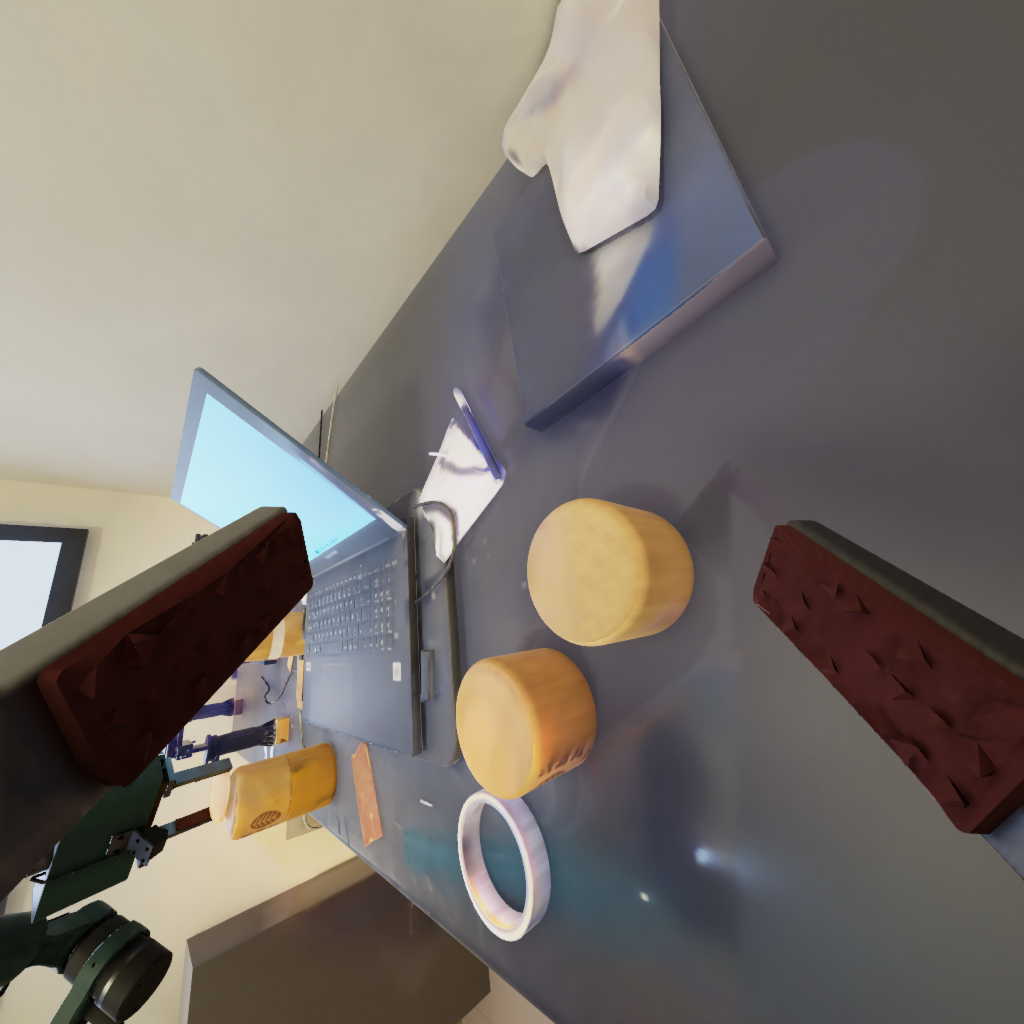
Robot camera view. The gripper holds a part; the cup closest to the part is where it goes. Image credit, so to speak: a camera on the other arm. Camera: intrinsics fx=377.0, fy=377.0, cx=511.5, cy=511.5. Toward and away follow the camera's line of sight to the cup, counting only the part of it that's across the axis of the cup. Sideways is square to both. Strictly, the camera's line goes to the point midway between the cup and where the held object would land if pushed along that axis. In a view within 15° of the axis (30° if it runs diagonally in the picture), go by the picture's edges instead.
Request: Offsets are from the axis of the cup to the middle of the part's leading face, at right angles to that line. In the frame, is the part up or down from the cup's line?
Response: It's up from the line in the frame.

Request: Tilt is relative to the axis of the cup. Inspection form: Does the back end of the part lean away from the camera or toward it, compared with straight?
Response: The back end leans 10° toward the camera.

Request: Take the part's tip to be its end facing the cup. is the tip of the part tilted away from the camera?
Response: yes

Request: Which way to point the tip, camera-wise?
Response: Toward the camera.
